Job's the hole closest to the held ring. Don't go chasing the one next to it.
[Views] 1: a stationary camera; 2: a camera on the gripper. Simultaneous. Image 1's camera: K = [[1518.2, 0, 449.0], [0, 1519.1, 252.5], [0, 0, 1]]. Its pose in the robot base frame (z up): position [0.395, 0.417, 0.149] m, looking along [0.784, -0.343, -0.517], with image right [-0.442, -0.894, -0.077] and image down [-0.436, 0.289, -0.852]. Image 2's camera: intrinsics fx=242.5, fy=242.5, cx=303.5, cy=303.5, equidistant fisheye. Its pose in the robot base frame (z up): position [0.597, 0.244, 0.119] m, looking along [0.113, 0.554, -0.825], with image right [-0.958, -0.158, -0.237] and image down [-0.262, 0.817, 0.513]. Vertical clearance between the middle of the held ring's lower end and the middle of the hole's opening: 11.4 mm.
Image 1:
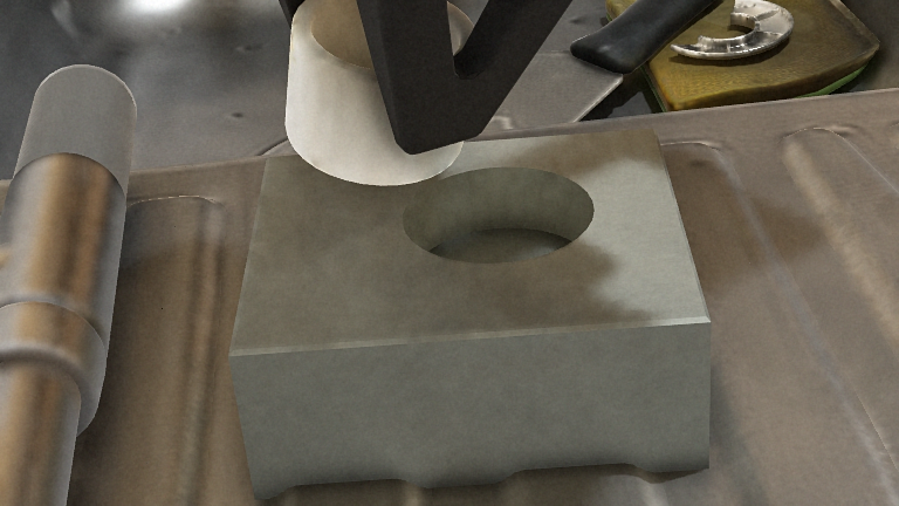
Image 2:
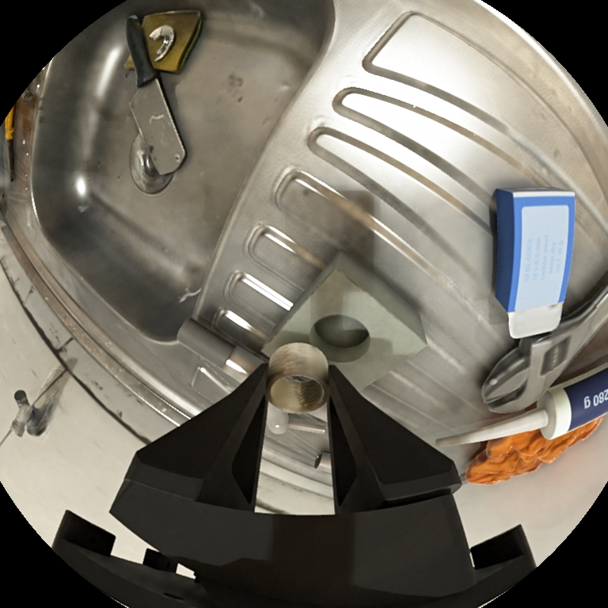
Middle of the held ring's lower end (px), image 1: [374, 133]
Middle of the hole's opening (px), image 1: [497, 212]
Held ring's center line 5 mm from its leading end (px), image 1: [377, 108]
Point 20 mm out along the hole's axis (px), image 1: [490, 101]
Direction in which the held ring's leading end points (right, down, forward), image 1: [-0.12, 0.77, 0.63]
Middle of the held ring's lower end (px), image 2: [298, 365]
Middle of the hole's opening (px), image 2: [339, 340]
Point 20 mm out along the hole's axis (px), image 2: [333, 368]
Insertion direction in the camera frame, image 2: [0.24, -0.51, 0.82]
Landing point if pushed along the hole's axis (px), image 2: [303, 350]
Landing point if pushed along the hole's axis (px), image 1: [381, 194]
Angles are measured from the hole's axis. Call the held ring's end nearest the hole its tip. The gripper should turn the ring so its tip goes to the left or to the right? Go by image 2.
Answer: So the tip goes to the right.
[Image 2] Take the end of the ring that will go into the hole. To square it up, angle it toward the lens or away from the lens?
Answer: Toward the lens
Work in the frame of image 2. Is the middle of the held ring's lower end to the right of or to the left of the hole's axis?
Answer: Left
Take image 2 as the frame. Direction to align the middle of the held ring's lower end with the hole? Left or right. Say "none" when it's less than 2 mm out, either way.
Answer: Right
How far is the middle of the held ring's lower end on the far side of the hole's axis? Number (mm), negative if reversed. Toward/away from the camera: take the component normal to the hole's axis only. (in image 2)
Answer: 13.5
